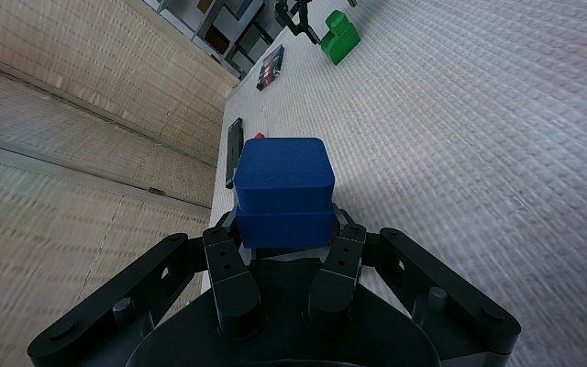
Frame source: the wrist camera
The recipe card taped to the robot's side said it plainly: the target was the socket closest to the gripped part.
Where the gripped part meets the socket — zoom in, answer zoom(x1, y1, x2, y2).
zoom(210, 110, 370, 270)
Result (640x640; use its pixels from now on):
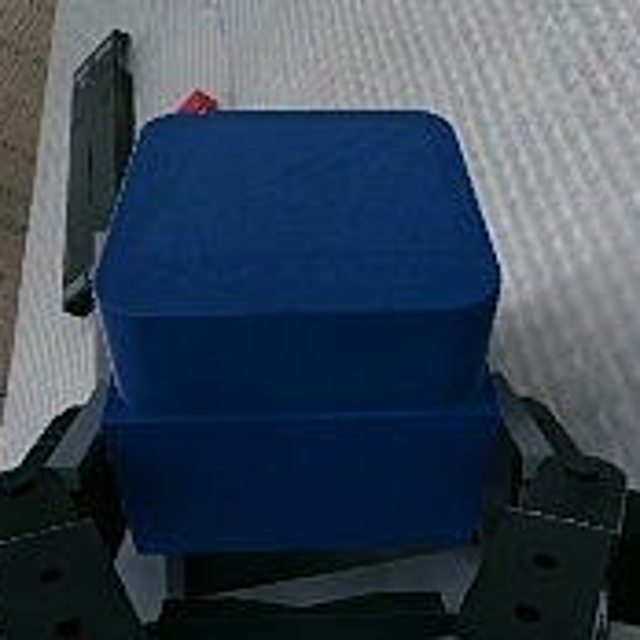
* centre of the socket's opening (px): [302, 435]
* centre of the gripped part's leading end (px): [304, 420]
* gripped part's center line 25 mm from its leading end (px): [301, 337]
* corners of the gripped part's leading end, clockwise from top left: [175, 325], [428, 319], [473, 544], [136, 555]
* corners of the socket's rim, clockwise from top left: [153, 343], [404, 308], [481, 544], [167, 603]
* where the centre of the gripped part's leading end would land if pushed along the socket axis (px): [304, 438]
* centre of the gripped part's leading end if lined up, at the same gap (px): [302, 416]
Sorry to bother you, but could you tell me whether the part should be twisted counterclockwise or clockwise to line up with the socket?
Counterclockwise
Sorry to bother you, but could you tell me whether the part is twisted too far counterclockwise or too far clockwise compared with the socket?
Clockwise
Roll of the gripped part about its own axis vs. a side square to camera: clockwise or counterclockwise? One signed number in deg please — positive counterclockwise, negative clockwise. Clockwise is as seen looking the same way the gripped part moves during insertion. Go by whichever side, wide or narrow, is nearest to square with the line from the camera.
-1
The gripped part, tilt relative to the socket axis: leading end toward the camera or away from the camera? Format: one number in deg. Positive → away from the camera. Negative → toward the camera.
-9
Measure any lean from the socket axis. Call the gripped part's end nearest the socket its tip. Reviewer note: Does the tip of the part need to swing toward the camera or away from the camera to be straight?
The tip needs to swing 9° away from the camera.
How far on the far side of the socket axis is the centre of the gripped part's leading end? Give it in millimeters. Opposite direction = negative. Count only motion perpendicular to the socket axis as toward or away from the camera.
-0.9
